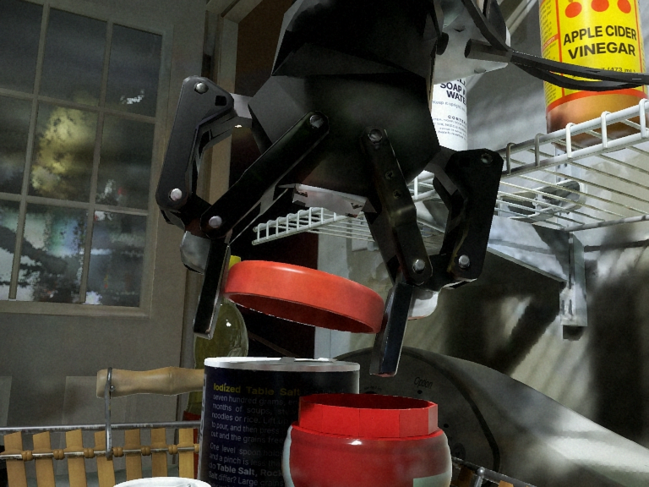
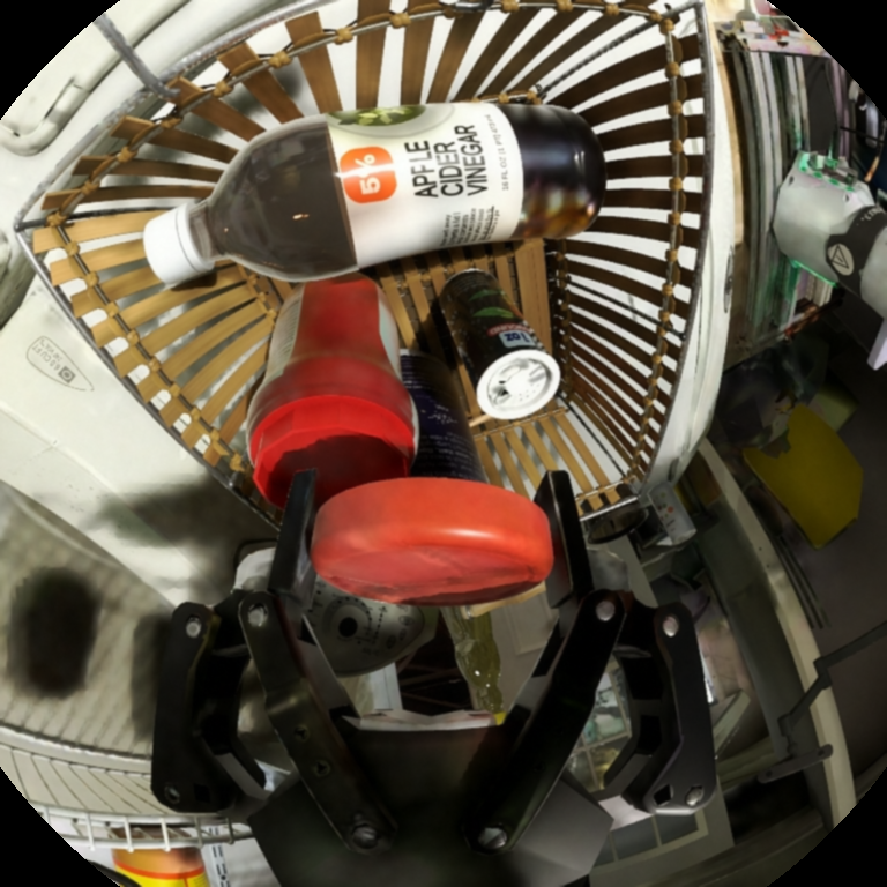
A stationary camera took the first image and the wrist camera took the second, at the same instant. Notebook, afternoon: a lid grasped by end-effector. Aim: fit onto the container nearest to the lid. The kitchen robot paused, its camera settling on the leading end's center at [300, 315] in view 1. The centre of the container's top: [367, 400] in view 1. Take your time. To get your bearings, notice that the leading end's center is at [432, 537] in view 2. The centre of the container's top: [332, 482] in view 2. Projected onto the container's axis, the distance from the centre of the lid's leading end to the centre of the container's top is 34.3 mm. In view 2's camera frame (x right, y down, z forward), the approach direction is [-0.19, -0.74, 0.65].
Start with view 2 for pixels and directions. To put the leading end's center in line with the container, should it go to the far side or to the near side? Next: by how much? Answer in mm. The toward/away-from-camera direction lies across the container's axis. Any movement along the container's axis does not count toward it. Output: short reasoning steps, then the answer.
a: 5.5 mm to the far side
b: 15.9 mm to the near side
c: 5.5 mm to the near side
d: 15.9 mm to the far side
View 2: leading end at [432, 537], container at [332, 482]
View 1: leading end at [300, 315], container at [367, 400]
Let g be the gap along the axis, d the offset away from view 2's camera, and s the offset to the right in view 2
s ≈ 29.5 mm
In view 2 it looks 15.8 mm out along the axis: 0.8 g + 0.59 d - 0.08 s = 15.8
In view 1 it looks 32.2 mm out along the axis: 0.99 g + 0.1 d - 0.01 s = 32.2
Solving: g = 34.4 mm, d = -15.9 mm
Final answer: d
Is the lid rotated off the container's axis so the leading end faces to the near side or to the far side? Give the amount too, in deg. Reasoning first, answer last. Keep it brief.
If it were straight, the lid would be seen about 63° from end-on
It's seen about 67° from end-on
Its rear end leans 67 - 63 = 4° to the far side, so its leading end points to the near side
Final answer: 4° to the near side
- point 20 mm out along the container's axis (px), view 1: [368, 352]
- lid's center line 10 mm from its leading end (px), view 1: [306, 291]
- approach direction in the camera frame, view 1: [-0.04, 0.99, -0.16]
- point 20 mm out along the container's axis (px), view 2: [333, 530]
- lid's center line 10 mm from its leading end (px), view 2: [431, 570]
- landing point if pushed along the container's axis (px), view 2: [414, 446]
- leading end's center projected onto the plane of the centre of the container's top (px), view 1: [296, 402]
